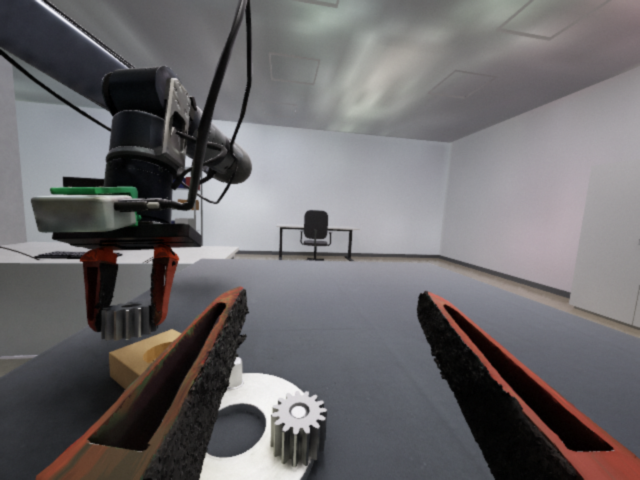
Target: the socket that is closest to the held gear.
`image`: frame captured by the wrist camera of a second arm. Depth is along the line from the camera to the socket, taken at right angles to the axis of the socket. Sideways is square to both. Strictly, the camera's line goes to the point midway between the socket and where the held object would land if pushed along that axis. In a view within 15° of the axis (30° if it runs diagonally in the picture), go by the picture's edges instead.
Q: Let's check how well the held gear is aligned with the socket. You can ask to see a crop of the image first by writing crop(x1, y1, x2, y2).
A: crop(0, 220, 260, 480)
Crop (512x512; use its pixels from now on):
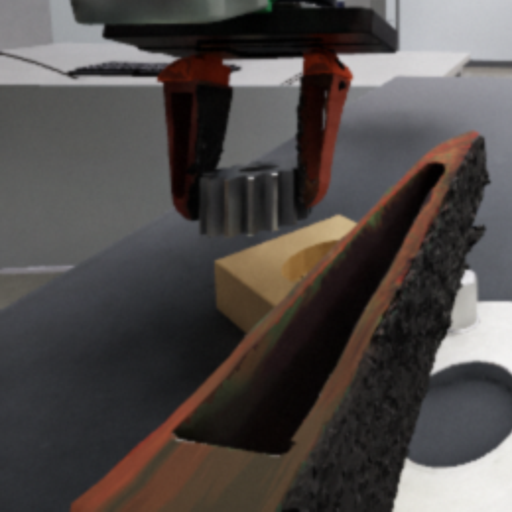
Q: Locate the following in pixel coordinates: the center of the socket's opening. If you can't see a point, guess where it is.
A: [328, 259]
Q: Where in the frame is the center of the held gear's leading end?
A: [258, 222]
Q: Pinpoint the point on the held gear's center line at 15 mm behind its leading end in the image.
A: [258, 190]
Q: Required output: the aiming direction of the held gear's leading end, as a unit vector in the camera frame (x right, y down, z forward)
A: [0.02, 1.00, -0.03]
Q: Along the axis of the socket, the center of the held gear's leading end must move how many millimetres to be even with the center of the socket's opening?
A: 38.0 mm
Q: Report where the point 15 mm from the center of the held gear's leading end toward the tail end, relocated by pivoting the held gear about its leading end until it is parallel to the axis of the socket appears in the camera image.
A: [257, 191]
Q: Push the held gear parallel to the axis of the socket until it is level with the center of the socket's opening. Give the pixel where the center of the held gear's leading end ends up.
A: [261, 296]
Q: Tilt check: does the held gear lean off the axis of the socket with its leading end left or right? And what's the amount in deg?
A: 2 deg left
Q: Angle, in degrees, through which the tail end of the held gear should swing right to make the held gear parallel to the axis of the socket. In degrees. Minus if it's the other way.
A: -2
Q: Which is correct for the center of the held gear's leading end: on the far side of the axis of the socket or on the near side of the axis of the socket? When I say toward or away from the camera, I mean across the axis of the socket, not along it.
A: Near side
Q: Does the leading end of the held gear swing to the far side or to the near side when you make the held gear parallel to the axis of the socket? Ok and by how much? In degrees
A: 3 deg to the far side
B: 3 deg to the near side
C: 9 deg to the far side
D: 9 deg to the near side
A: C
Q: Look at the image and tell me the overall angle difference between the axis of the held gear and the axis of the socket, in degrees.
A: 9
